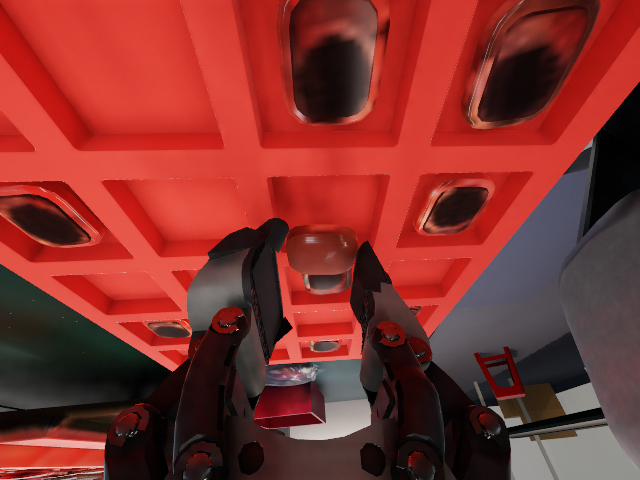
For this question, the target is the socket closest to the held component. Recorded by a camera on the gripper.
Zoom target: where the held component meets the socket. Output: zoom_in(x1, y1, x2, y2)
zoom_in(200, 100, 440, 340)
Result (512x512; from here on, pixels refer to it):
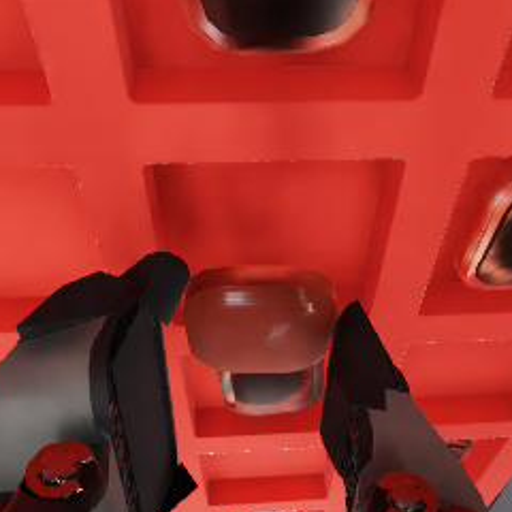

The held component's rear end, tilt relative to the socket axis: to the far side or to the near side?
Far side

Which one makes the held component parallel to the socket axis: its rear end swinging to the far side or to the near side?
Near side

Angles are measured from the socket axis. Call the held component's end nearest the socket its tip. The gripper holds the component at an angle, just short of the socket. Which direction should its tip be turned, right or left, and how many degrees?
Left, 5 degrees

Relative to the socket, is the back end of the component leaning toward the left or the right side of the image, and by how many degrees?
Toward the left side, 5 degrees

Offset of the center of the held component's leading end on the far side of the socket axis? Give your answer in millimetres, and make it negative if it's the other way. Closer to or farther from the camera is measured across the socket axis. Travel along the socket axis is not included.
8.6

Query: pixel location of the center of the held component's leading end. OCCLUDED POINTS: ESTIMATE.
[258, 306]

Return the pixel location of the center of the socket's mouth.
[274, 254]

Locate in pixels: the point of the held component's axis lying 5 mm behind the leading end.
[258, 325]

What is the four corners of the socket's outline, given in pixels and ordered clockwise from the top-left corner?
[141, 165], [411, 153], [369, 318], [171, 329]

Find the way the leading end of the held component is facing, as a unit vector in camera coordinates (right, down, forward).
[0.00, -0.86, 0.51]

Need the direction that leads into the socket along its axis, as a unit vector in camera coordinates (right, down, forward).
[-0.07, -0.77, 0.63]

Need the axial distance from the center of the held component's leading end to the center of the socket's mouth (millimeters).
7.6 mm

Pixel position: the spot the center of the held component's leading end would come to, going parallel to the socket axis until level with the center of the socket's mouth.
[256, 281]

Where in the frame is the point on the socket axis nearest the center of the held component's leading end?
[277, 279]
